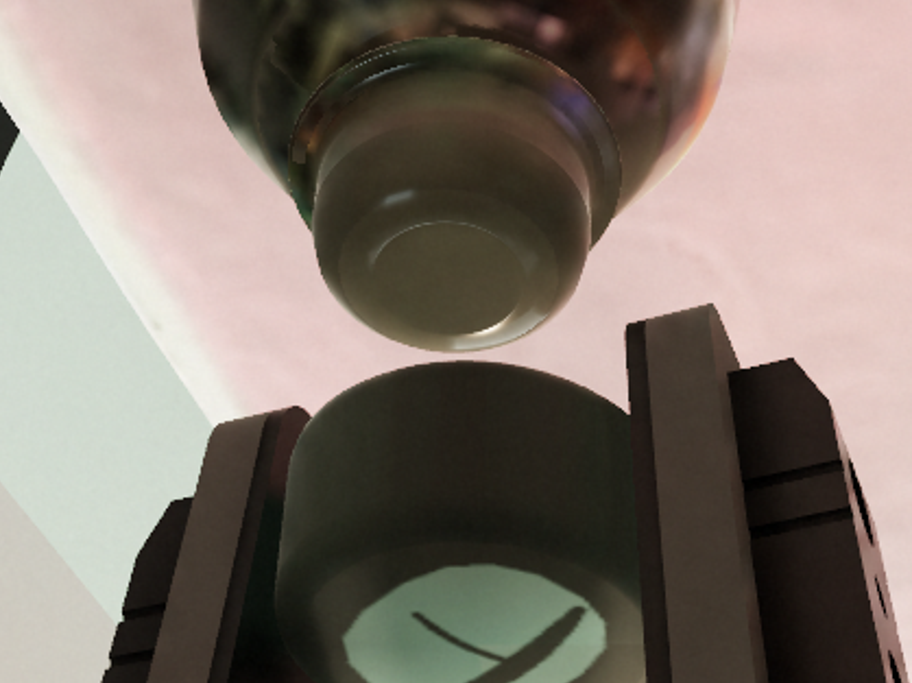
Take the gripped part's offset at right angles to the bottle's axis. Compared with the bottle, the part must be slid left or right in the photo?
Left
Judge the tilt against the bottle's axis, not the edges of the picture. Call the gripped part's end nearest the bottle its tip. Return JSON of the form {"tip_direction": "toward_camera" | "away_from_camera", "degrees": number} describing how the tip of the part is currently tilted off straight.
{"tip_direction": "toward_camera", "degrees": 2}
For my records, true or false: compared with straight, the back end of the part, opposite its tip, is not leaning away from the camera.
False
